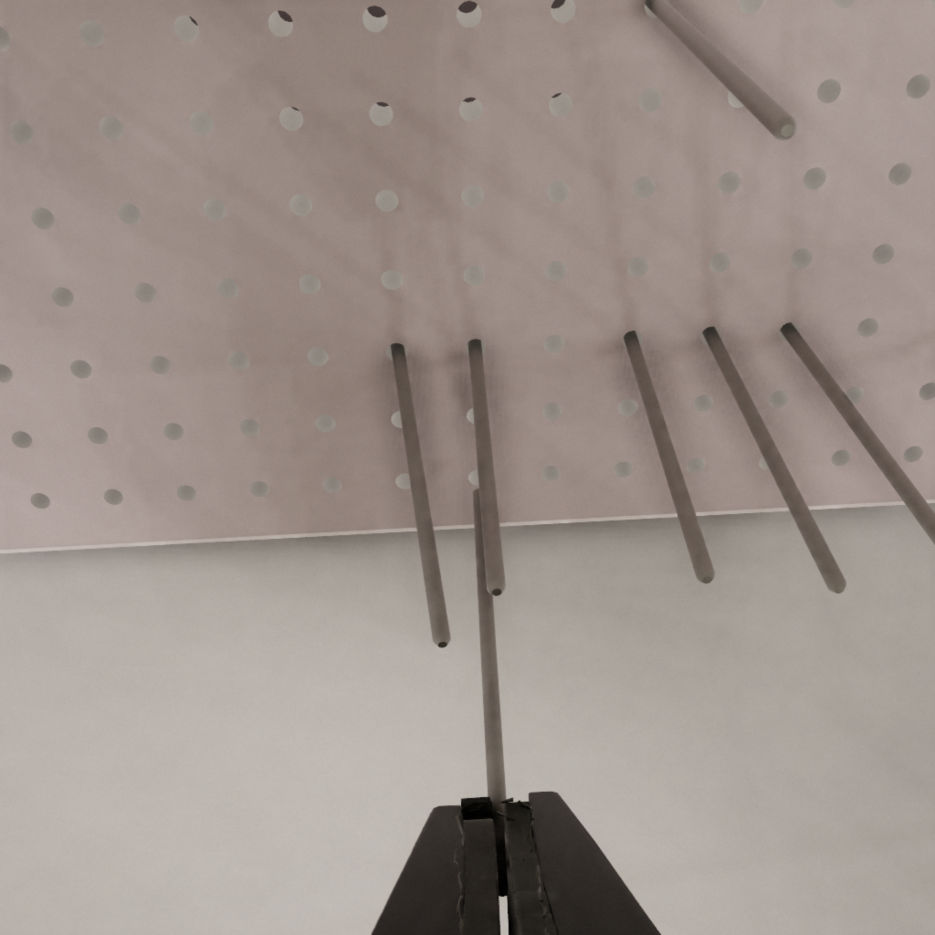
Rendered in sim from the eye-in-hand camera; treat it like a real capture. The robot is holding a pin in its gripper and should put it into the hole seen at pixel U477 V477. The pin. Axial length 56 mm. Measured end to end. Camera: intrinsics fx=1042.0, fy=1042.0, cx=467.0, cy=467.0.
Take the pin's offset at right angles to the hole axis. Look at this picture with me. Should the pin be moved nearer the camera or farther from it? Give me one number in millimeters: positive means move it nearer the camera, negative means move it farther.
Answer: -4 mm
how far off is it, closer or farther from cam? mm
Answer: closer, 4 mm
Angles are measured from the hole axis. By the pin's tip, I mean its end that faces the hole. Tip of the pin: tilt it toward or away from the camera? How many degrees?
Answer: Away, 3°
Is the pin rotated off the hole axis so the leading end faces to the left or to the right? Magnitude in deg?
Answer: right, 1 degree
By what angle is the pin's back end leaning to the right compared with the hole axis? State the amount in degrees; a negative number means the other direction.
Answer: -1
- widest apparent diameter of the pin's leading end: 13 px
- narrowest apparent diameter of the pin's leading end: 11 px
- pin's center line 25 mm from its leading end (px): (487, 632)
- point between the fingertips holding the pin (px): (499, 855)
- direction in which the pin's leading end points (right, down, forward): [-0.03, -0.59, 0.81]
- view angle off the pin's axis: 38 degrees
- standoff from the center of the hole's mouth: 9 mm
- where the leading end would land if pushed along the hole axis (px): (476, 454)
